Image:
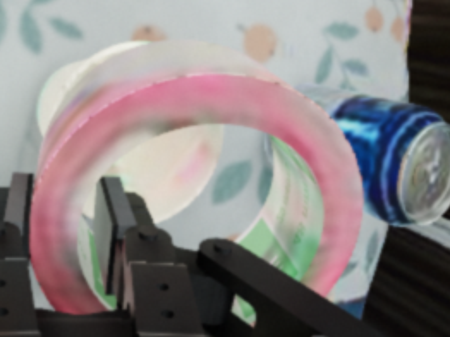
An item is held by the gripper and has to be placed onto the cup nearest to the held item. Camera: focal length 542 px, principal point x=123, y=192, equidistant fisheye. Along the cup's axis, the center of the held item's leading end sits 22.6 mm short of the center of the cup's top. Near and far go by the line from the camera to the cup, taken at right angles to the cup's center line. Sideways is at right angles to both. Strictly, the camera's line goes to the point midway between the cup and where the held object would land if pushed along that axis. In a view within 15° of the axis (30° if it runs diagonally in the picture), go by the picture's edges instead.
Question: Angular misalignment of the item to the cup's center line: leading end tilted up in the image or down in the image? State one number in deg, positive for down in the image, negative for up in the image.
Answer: -15
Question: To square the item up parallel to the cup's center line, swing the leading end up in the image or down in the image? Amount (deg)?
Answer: down, 15°
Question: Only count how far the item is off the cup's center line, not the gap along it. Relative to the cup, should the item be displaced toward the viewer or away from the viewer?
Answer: Toward the viewer
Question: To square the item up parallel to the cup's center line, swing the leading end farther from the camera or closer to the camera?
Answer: closer
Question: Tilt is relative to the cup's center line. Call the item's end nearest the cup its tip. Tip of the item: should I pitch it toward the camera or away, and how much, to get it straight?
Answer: Toward, 7°
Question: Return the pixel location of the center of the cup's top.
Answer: x=141, y=137
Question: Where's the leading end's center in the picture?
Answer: x=177, y=179
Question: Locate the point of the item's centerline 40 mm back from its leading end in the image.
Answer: x=202, y=234
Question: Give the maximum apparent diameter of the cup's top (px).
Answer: 191 px
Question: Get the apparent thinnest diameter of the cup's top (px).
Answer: 173 px
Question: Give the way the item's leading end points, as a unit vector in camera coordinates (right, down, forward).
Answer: [-0.11, -0.45, 0.89]
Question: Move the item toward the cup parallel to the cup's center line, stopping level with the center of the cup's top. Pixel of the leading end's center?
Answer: x=153, y=165
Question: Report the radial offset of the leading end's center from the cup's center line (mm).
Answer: 13 mm
